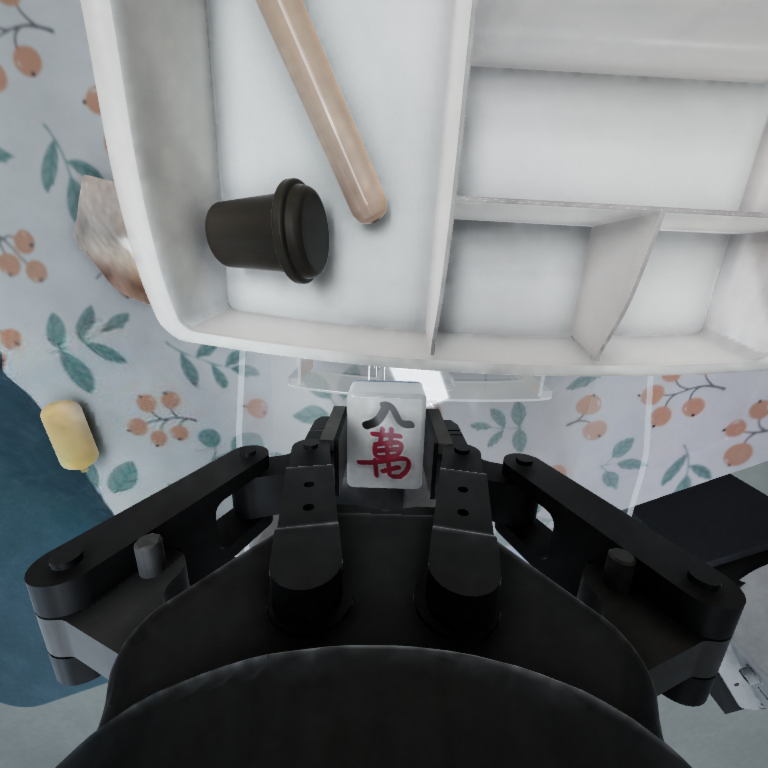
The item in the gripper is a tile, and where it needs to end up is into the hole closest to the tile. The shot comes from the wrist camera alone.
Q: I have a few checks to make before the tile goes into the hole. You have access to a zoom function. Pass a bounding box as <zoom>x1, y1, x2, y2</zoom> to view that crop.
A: <zoom>300, 380, 470, 550</zoom>
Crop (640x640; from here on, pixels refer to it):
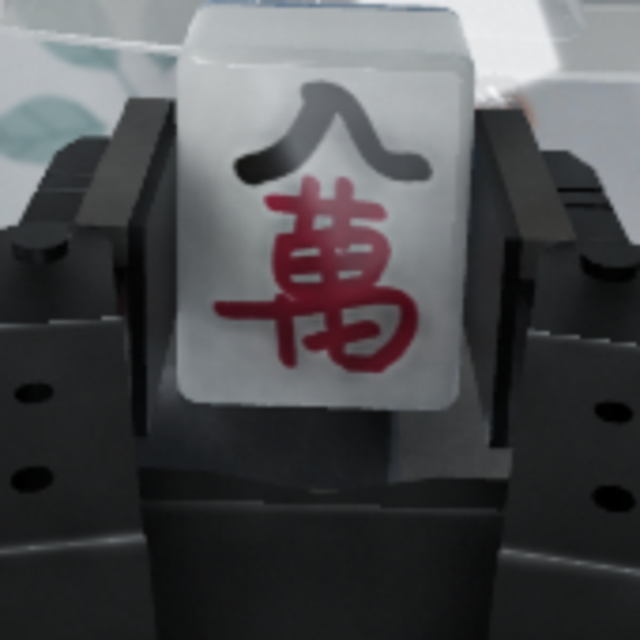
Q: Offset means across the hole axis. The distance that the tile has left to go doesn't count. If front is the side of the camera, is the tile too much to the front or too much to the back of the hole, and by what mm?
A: Too much to the back, 1.7 mm.
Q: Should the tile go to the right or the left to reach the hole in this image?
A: The left
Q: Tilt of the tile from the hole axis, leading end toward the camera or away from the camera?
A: toward
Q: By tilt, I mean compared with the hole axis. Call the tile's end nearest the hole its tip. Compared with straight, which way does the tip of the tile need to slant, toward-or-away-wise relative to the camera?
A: Away from the camera
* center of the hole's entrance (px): (255, 424)
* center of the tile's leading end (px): (318, 363)
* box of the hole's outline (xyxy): [96, 365, 404, 491]
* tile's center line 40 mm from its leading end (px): (327, 49)
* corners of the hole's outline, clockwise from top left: (126, 365), (394, 374), (404, 491), (96, 481)
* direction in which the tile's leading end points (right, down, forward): [-0.02, 0.96, 0.27]
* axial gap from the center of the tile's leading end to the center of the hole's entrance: 7.6 mm
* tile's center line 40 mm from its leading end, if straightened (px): (331, 53)
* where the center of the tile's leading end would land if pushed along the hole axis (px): (316, 418)
